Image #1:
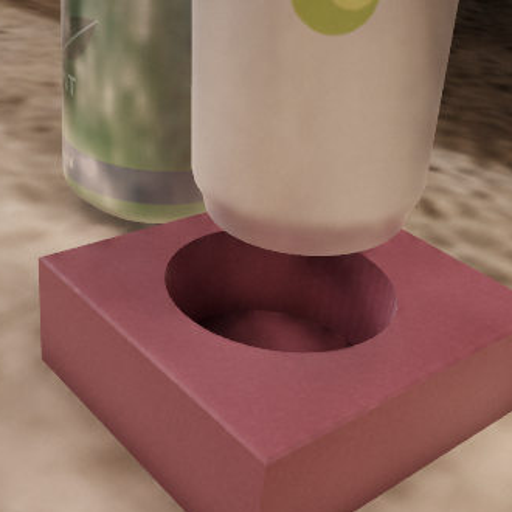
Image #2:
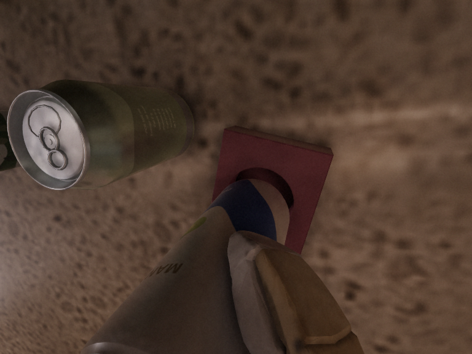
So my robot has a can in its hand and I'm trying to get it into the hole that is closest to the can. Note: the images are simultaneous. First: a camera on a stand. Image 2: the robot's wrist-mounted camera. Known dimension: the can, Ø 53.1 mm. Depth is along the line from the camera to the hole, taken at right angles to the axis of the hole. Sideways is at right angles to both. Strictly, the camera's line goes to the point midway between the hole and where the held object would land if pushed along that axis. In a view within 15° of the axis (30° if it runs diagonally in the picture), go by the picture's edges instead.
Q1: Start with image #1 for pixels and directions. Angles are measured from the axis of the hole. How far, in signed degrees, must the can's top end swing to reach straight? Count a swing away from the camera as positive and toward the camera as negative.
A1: +3°
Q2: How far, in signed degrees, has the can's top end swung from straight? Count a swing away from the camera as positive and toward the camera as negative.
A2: -3°
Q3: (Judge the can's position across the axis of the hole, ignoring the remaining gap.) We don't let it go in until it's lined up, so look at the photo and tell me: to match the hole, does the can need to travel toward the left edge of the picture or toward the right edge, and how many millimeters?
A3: Toward the left edge, 3 mm
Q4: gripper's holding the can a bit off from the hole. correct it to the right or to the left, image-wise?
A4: to the left
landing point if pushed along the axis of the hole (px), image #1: (293, 281)
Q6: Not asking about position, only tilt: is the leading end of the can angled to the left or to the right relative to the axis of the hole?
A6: right
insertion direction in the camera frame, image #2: [0.28, -0.28, 0.92]
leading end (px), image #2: (255, 208)
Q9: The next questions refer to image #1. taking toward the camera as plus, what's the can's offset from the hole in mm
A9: -1 mm
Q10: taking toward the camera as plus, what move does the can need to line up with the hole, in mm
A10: +1 mm
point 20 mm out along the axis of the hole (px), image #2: (253, 210)
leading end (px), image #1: (305, 204)
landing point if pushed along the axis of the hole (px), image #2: (260, 198)
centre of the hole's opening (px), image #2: (258, 200)
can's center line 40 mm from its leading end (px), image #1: (320, 34)
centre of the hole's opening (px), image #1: (281, 282)
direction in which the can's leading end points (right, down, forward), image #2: [0.30, -0.34, 0.89]
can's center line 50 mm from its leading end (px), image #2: (234, 247)
